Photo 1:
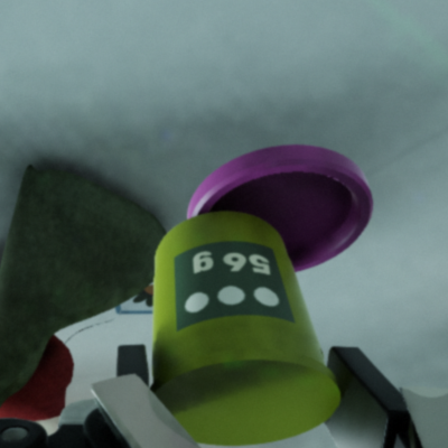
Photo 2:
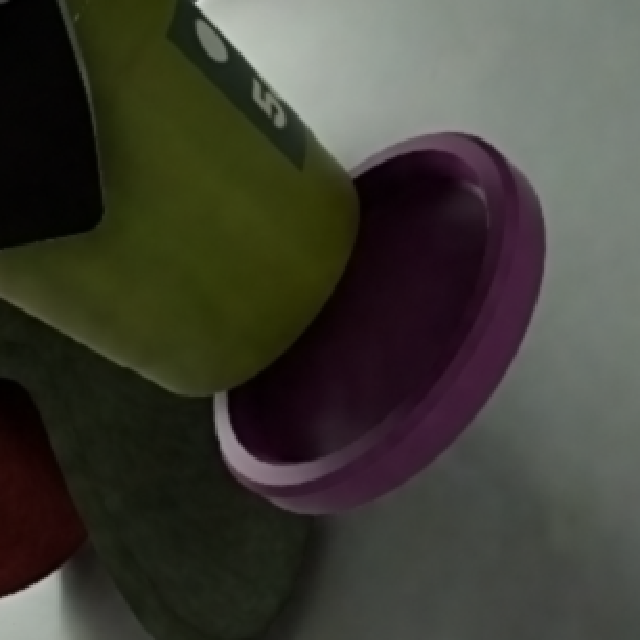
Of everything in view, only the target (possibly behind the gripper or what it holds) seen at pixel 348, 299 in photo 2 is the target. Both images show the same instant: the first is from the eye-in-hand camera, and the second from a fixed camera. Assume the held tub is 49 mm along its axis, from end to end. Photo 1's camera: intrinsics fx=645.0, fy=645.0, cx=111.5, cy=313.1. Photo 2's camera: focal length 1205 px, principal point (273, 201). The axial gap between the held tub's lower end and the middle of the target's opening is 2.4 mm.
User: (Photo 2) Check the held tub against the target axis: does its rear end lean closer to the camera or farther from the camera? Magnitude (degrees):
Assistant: 0 degrees
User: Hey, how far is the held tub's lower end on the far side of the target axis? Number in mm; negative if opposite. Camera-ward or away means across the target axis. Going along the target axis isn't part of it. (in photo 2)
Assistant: +17.9
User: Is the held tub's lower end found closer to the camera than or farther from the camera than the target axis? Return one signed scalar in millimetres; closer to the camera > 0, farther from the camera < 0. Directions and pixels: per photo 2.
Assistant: -17.9
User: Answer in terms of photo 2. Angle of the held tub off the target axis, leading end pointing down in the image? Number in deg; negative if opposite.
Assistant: +3
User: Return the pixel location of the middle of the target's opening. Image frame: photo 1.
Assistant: (279, 226)
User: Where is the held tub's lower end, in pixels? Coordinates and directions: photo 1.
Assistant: (218, 254)
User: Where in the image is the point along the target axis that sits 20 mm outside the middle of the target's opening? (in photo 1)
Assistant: (289, 286)
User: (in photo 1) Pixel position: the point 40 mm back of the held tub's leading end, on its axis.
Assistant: (231, 374)
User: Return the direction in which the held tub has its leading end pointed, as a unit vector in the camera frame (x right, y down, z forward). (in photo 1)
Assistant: [0.01, -0.82, 0.57]
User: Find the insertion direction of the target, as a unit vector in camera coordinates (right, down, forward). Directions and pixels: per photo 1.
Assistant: [0.00, -0.86, 0.52]
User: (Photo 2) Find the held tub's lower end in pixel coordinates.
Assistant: (258, 279)
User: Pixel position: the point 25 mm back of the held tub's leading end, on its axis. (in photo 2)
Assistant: (119, 167)
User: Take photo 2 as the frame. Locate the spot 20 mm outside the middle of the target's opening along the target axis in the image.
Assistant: (225, 210)
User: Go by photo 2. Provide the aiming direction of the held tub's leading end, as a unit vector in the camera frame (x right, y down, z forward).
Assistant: [0.68, 0.59, 0.43]
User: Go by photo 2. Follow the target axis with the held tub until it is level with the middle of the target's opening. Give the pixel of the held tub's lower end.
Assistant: (271, 288)
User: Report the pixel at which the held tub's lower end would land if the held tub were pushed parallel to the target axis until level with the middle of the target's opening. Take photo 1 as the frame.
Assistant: (217, 247)
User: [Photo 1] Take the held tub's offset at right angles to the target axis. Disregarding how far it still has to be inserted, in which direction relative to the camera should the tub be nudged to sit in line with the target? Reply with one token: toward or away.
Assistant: toward
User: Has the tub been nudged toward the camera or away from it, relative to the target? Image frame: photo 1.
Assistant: Away from it
